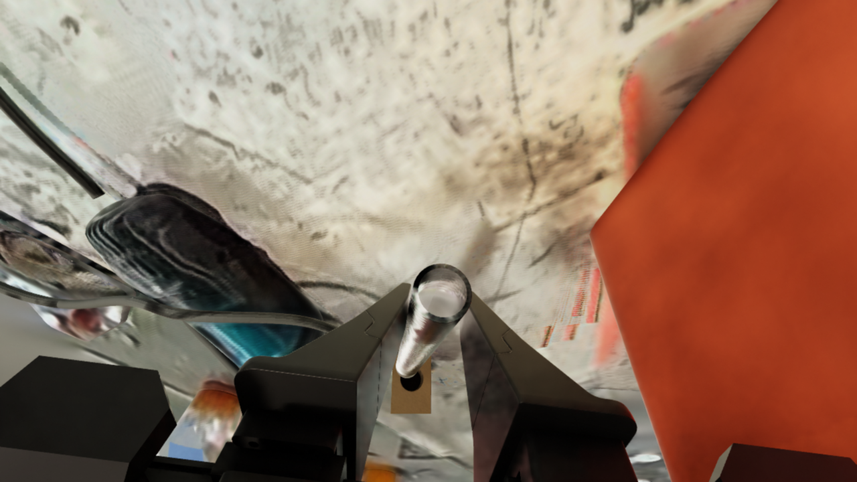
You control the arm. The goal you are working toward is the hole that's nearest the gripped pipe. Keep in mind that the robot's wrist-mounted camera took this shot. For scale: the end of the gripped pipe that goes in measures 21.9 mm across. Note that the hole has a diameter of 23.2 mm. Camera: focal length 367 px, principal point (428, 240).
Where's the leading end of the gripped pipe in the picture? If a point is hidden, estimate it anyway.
(407, 366)
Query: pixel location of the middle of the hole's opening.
(411, 378)
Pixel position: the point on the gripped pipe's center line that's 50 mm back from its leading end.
(410, 359)
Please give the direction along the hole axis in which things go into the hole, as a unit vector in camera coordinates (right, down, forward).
[-0.08, 0.38, 0.92]
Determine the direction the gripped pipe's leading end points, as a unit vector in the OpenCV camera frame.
[-0.10, 0.41, 0.90]
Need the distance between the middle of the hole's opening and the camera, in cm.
38.9 cm
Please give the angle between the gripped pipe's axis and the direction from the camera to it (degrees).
6°
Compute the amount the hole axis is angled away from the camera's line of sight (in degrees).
3°
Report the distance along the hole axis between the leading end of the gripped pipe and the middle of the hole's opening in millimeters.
Can't tell exactly from nearly end-on: roughly 6 to 45 mm. A look from the side would help.
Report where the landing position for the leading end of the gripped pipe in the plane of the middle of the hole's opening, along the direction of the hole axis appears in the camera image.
(406, 367)
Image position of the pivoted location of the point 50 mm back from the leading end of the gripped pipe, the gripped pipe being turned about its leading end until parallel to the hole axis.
(408, 362)
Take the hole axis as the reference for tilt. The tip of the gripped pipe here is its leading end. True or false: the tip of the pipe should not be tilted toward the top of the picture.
False
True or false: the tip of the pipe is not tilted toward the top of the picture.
True
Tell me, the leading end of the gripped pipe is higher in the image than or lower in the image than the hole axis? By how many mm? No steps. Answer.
higher, 10.8 mm
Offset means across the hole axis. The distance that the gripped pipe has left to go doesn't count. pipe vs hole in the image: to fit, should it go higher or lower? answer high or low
low
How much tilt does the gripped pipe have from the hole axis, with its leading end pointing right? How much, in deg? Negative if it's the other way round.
-1
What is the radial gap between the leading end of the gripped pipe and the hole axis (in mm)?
12.2 mm
